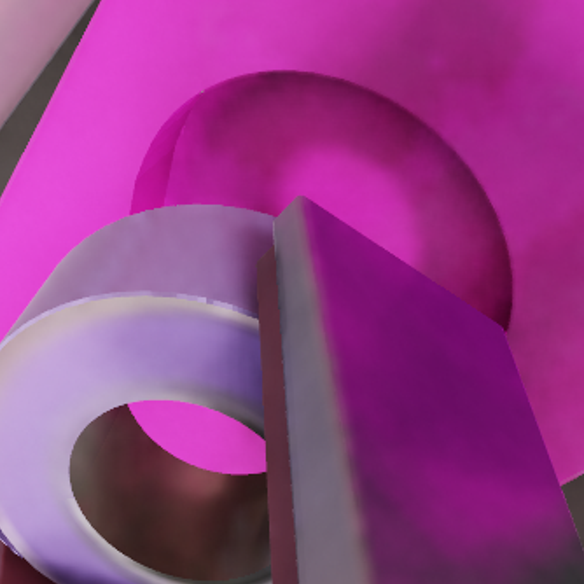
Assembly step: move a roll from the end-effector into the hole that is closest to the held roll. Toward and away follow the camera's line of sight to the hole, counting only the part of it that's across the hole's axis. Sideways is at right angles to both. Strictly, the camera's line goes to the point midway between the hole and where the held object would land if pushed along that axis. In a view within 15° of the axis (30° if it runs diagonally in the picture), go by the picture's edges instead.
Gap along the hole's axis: 21.3 mm
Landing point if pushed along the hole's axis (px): (288, 292)
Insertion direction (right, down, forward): [0.47, -0.62, 0.63]
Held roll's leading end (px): (208, 394)
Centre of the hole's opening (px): (294, 272)
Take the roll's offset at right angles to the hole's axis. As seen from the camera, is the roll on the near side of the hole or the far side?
far
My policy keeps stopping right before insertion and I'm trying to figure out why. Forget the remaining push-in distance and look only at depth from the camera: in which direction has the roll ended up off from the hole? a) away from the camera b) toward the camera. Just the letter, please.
a
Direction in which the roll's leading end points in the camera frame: [0.24, -0.62, 0.75]
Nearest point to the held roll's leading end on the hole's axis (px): (213, 374)
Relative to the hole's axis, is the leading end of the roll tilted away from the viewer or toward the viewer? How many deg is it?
Away, 10.8 degrees
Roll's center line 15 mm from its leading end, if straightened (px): (138, 483)
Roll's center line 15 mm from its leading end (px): (172, 483)
